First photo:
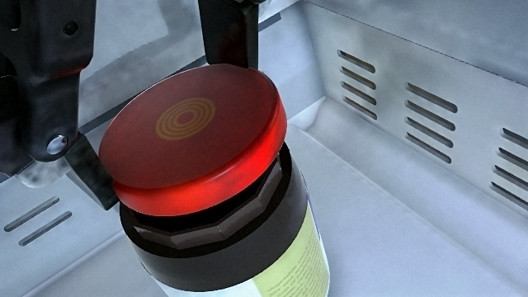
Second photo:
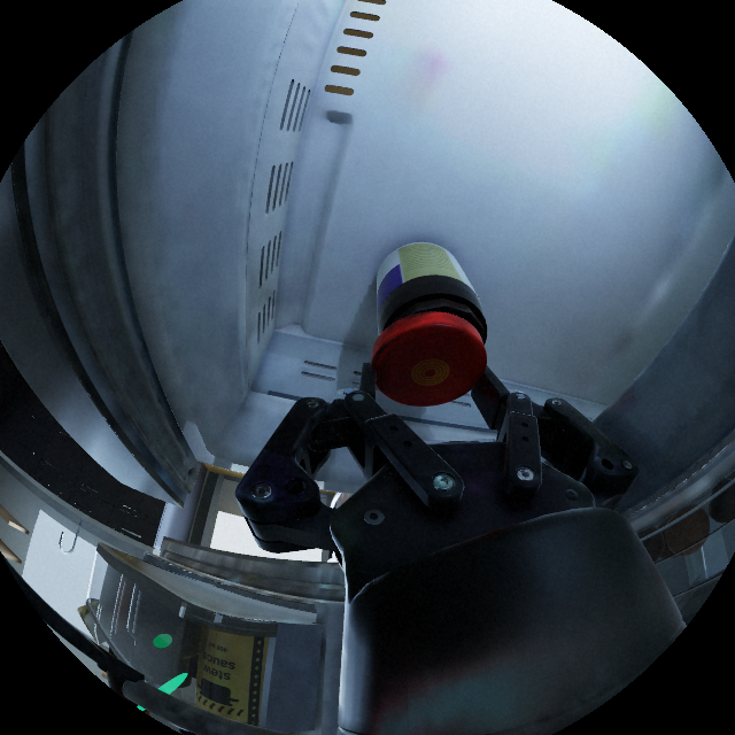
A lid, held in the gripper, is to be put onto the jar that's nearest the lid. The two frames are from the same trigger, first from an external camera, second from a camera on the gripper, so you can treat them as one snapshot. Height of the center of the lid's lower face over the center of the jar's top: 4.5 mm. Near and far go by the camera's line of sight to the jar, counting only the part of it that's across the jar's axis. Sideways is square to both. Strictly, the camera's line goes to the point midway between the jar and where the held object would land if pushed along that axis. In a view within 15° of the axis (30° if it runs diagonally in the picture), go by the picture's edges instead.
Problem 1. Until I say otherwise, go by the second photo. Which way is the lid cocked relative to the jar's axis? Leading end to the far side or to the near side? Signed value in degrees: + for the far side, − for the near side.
-2
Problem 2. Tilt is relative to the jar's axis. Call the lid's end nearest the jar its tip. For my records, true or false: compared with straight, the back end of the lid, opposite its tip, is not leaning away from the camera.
False
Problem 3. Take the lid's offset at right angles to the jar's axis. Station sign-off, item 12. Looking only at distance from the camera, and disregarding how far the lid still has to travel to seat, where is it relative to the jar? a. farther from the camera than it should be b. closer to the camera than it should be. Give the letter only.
a
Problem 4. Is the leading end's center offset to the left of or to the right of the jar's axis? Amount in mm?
6.4 mm left
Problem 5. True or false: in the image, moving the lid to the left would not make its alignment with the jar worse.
False
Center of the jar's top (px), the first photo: [196, 164]
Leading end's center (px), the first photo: [197, 141]
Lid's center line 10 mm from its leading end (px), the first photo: [186, 120]
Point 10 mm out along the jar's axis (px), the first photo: [185, 143]
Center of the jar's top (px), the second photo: [437, 349]
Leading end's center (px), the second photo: [427, 358]
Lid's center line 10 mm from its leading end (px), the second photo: [430, 371]
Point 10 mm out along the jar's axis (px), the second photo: [440, 361]
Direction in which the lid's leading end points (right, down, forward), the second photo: [0.02, -0.72, 0.69]
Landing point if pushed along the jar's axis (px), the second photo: [426, 353]
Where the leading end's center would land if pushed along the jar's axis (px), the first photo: [202, 150]
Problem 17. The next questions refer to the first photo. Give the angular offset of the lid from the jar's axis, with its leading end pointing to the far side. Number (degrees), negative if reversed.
-1
